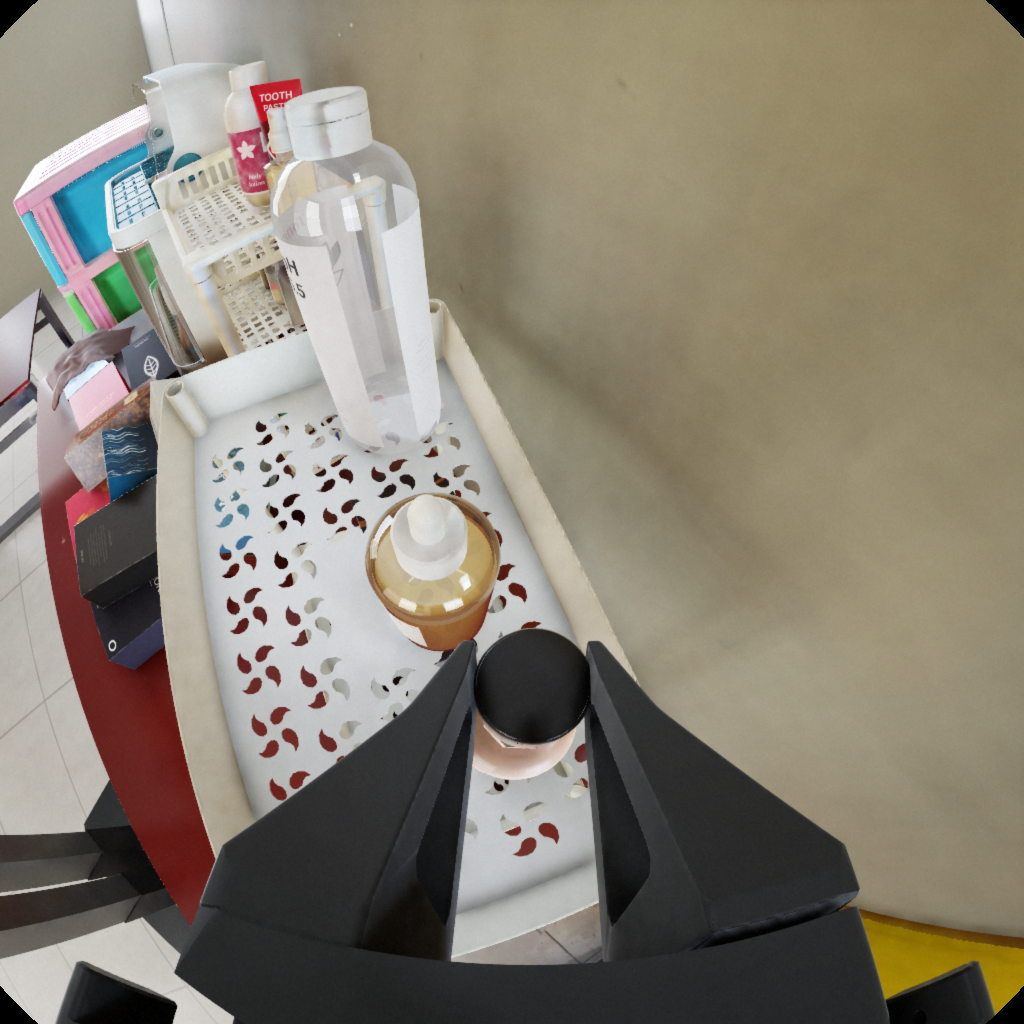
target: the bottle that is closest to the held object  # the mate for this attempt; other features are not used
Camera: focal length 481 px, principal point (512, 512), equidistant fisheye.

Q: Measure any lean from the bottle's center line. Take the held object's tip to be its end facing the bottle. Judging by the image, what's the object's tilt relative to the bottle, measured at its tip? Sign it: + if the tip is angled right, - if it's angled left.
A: 6°

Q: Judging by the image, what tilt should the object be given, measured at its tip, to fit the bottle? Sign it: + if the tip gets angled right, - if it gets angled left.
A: -6°

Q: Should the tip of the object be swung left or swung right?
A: It should be swung left.

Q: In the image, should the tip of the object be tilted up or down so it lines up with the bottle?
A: up

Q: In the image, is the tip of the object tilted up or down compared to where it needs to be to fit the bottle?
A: down

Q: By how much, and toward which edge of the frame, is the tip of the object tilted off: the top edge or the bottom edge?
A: 2° toward the bottom edge

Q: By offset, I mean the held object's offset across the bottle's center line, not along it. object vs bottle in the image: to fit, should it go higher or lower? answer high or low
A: low

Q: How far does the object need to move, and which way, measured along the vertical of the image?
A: 3.0 mm toward the bottom

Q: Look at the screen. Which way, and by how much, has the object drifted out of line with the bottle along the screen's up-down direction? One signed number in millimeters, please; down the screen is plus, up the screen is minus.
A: -3.0 mm
